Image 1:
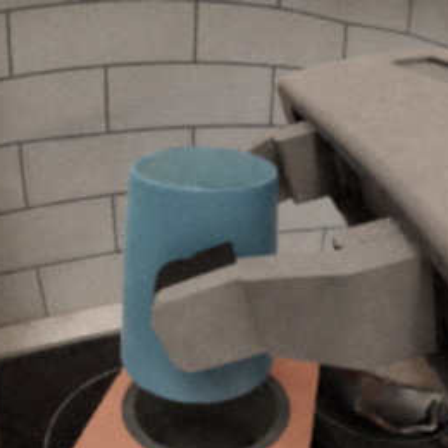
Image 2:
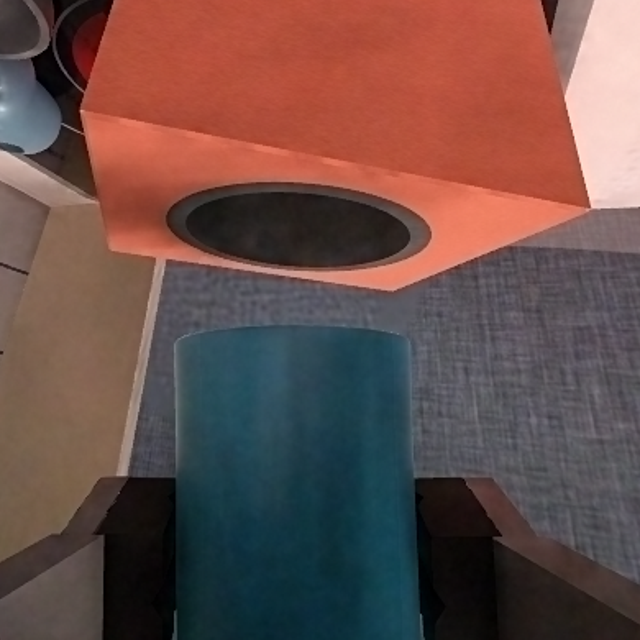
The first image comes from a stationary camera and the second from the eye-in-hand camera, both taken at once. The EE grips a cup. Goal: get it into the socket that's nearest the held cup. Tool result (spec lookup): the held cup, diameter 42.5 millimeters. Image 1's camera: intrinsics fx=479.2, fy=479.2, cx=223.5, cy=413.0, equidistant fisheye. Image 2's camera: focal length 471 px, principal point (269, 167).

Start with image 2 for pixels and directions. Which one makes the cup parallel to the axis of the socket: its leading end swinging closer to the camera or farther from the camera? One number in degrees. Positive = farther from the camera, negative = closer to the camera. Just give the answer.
-1
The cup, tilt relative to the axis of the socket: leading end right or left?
left
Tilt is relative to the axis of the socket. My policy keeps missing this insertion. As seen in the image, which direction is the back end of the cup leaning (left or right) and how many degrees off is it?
Right, 5 degrees
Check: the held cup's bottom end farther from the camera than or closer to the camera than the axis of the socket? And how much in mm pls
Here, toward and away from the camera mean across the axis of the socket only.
farther, 2.5 mm
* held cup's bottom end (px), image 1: (197, 349)
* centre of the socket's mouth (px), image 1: (205, 402)
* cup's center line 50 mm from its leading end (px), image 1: (203, 173)
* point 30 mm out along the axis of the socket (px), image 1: (207, 316)
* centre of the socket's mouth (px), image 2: (295, 237)
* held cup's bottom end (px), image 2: (291, 344)
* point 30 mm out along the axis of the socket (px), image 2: (285, 405)
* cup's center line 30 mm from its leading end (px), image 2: (295, 549)
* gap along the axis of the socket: 19.8 mm
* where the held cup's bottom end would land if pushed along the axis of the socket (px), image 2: (297, 241)
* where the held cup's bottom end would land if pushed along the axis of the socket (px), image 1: (197, 403)
